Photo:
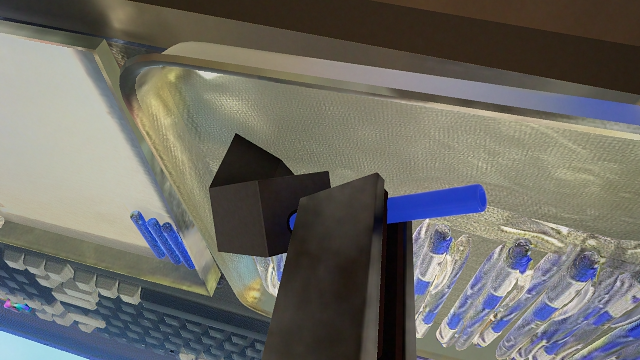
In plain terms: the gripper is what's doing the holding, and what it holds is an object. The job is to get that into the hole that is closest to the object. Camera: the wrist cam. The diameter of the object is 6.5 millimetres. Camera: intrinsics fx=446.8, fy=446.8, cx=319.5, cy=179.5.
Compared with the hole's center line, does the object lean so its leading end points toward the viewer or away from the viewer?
toward
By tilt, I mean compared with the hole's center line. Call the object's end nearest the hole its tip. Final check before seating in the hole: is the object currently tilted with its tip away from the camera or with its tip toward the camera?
It is tilted with its tip 15° toward the camera.
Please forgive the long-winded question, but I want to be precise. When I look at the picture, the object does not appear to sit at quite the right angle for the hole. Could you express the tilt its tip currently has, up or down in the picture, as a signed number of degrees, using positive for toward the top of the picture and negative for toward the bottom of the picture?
-6°
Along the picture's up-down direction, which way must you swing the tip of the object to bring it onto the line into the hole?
Upward
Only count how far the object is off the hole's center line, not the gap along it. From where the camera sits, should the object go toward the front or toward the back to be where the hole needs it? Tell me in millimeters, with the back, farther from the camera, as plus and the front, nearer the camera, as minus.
+4.0 mm
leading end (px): x=293, y=223
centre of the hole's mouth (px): x=298, y=222
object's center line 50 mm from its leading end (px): x=455, y=201
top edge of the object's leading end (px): x=293, y=213
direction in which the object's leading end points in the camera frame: [-0.77, 0.16, 0.61]
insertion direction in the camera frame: [-0.58, 0.08, 0.81]
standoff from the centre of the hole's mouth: 3.5 mm
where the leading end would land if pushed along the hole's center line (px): x=287, y=223
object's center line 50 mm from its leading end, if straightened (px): x=424, y=223
